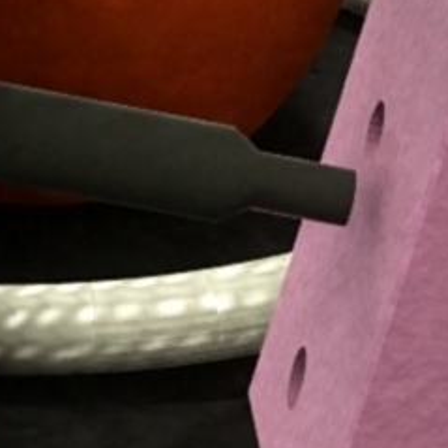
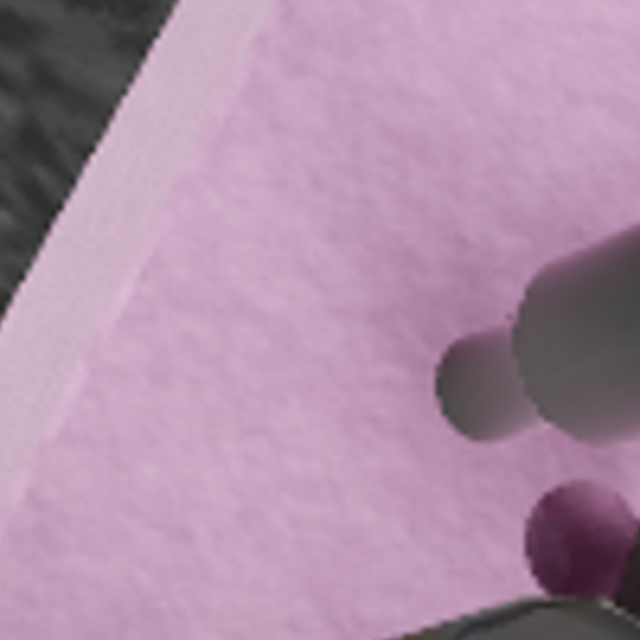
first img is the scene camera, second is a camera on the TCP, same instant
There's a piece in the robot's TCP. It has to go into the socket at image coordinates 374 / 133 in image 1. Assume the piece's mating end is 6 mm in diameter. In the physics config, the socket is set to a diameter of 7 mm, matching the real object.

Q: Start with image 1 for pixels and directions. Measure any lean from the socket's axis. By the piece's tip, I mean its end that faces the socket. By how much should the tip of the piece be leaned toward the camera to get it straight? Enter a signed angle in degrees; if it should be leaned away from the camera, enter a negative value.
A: -3.5°
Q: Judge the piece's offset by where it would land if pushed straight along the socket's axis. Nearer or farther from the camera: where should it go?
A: farther
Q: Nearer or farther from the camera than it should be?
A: nearer
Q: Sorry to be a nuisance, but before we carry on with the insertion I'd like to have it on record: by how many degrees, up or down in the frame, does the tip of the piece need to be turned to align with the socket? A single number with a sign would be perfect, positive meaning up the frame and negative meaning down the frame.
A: -2.1°
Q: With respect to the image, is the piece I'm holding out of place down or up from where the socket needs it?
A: down
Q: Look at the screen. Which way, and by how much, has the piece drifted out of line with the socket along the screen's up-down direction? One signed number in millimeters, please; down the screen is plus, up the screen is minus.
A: +7.1 mm
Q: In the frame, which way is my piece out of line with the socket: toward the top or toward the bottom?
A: bottom
